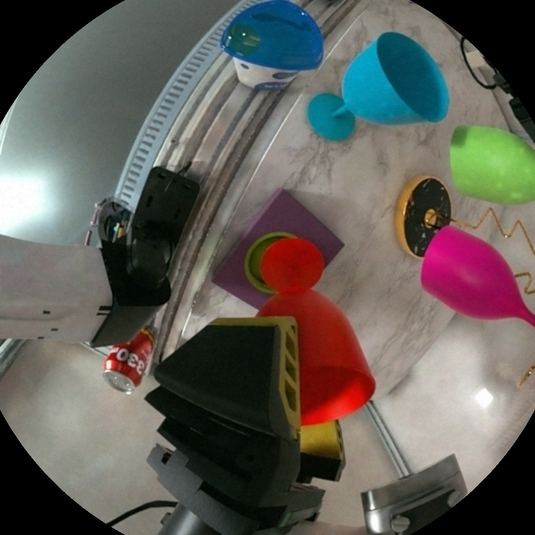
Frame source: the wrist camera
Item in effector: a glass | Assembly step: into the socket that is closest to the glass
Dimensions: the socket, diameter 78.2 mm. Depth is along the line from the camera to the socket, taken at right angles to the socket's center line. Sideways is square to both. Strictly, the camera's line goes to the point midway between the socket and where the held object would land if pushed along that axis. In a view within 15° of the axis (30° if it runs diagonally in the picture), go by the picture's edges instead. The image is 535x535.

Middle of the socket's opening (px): [278, 264]
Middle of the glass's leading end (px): [292, 267]
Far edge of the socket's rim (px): [291, 286]
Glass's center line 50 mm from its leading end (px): [295, 291]
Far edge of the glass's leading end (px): [305, 291]
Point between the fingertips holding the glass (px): [307, 359]

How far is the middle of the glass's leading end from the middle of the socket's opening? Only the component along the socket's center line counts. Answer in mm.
Hard to tell from this far: probably 18 to 46 mm. A closer look would settle it.
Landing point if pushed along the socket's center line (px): [286, 259]
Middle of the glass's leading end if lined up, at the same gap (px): [282, 273]

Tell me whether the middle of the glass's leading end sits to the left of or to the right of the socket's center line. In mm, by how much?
Right, 13 mm

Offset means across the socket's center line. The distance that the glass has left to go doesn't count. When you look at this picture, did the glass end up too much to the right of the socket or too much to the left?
right

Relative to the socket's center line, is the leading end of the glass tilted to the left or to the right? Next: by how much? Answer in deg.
Right, 12.1°

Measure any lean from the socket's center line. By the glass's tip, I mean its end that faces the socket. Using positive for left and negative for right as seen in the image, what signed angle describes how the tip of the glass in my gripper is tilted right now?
-12.1°
